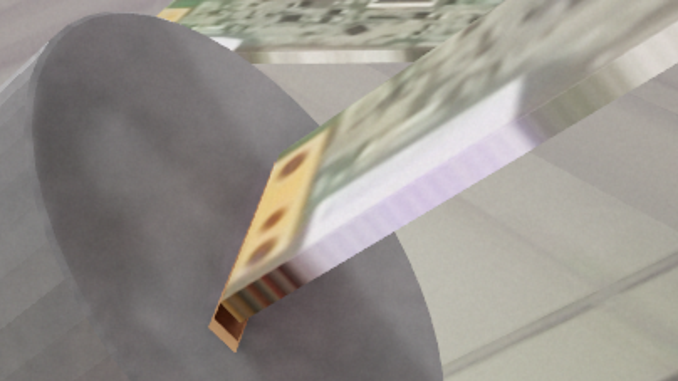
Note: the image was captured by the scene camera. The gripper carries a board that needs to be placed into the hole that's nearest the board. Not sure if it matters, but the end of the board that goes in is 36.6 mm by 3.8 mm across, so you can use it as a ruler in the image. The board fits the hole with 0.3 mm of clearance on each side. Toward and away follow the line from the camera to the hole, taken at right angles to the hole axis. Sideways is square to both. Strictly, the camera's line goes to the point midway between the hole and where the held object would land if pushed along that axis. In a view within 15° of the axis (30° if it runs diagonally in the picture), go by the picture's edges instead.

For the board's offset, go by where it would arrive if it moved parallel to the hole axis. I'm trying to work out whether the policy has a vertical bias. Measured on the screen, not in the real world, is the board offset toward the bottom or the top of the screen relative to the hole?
Top
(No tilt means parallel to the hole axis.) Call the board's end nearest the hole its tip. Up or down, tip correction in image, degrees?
Down 2.9°
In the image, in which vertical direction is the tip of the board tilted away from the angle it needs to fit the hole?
Up
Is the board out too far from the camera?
Yes
